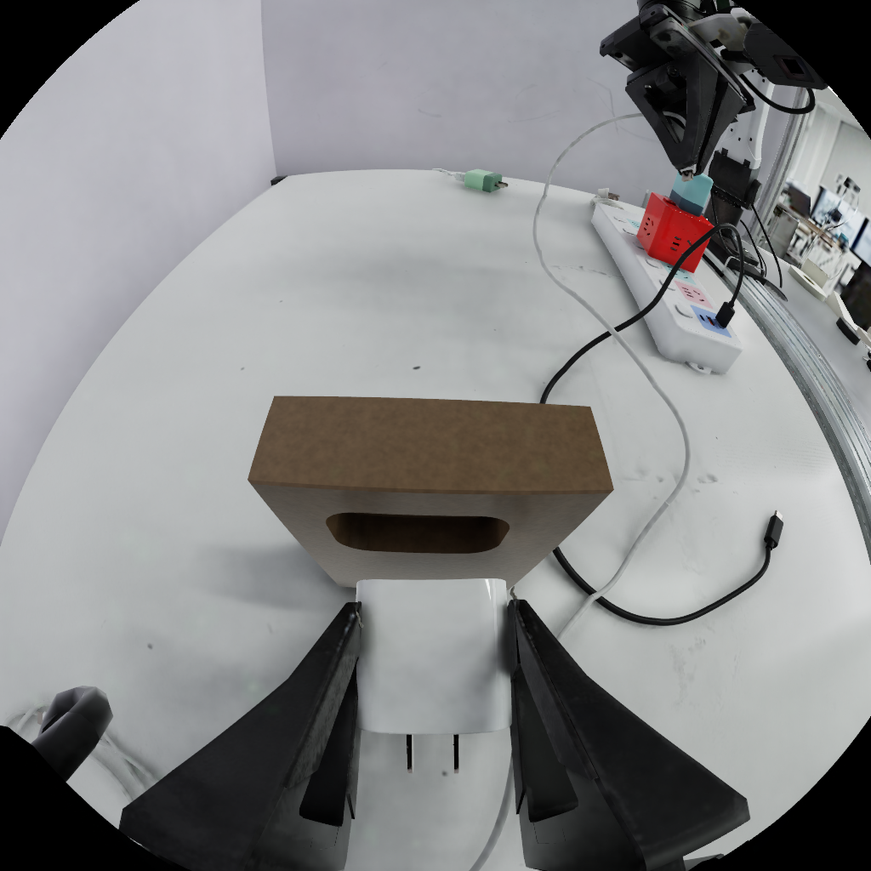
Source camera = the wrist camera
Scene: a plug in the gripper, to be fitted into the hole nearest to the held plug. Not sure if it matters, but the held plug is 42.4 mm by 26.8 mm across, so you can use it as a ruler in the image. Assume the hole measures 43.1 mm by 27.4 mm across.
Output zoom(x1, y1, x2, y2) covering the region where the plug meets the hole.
zoom(200, 420, 600, 820)
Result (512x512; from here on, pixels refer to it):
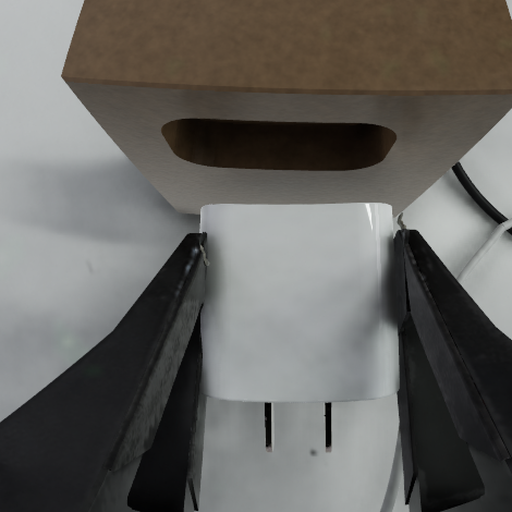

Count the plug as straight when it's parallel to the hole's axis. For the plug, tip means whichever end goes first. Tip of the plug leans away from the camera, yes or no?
No

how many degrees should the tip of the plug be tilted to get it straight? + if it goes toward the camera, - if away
-3°

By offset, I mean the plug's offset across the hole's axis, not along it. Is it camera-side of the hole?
No.

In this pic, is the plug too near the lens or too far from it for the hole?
Too far

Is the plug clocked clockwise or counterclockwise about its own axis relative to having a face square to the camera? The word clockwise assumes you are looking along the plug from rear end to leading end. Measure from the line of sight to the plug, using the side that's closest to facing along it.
counterclockwise

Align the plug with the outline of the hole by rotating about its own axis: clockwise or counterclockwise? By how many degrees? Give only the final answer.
4° clockwise

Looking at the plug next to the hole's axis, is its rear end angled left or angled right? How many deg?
1° right

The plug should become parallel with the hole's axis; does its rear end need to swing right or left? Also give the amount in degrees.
1° left

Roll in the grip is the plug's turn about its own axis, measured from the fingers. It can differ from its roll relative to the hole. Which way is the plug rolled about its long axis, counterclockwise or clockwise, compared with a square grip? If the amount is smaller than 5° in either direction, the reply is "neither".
neither

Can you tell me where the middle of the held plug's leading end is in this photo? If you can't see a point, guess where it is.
(296, 213)

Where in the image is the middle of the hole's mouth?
(278, 149)

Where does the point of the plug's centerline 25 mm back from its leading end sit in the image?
(297, 318)

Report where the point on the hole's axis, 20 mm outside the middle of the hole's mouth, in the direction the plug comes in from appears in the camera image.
(276, 253)

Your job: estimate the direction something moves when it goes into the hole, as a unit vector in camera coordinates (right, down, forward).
[0.01, -0.81, 0.58]

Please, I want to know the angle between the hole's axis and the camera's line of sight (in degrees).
71

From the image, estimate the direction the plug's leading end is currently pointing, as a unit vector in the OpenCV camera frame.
[-0.01, -0.85, 0.53]

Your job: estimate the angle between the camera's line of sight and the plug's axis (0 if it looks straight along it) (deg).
82

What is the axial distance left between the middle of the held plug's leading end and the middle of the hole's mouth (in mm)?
7.6

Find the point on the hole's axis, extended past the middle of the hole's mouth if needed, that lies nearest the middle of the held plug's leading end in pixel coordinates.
(277, 187)

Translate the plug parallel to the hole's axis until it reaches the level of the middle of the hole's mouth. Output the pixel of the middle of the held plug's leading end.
(297, 182)
